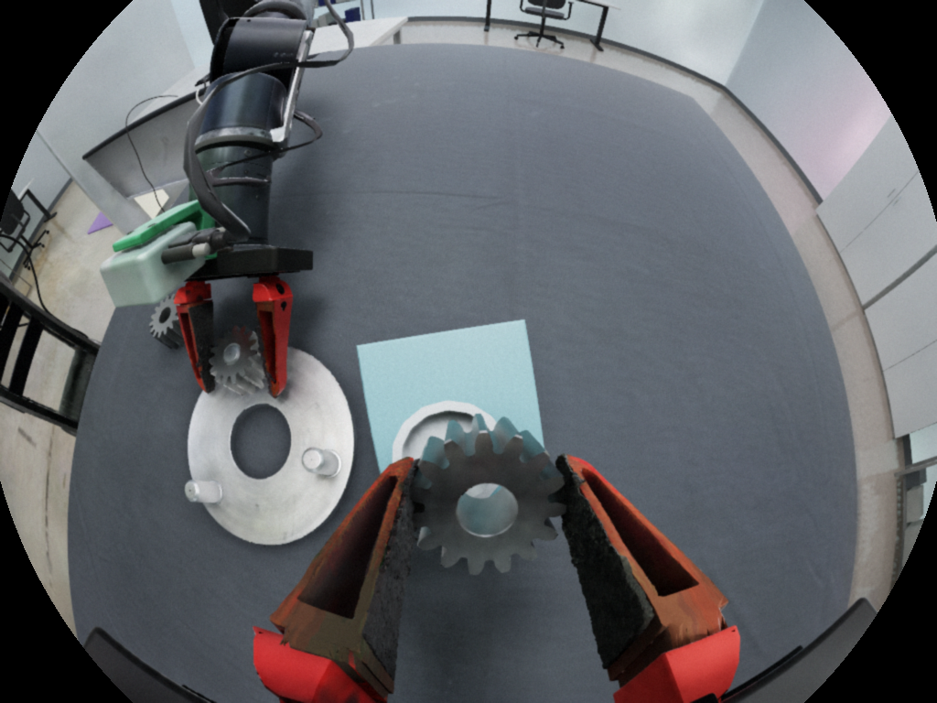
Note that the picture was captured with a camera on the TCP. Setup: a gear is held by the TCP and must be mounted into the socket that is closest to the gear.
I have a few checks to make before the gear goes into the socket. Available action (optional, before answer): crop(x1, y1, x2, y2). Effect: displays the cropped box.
crop(350, 310, 610, 570)
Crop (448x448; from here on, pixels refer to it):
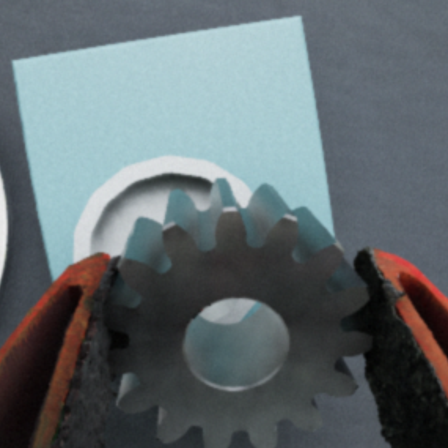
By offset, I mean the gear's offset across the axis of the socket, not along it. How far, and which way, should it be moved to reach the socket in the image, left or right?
8.4 mm left
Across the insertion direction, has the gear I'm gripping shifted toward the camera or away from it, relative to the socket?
It has shifted toward the camera.
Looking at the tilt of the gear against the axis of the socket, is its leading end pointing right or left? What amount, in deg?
6.1° right
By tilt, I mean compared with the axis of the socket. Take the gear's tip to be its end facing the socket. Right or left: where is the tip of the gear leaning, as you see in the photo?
right
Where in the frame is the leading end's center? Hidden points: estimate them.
x=226, y=287
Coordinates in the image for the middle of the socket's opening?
x=173, y=255
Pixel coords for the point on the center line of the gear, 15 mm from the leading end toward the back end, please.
x=231, y=318
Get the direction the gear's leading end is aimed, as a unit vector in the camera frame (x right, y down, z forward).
[-0.02, 0.01, 1.00]
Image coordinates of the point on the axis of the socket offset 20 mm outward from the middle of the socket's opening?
x=180, y=278
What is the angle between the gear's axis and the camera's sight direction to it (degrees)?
20.9
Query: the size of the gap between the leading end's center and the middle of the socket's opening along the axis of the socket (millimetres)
47.0
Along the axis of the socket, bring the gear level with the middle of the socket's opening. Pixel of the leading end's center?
x=198, y=230
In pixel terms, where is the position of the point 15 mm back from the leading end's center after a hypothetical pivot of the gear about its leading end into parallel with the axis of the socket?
x=241, y=316
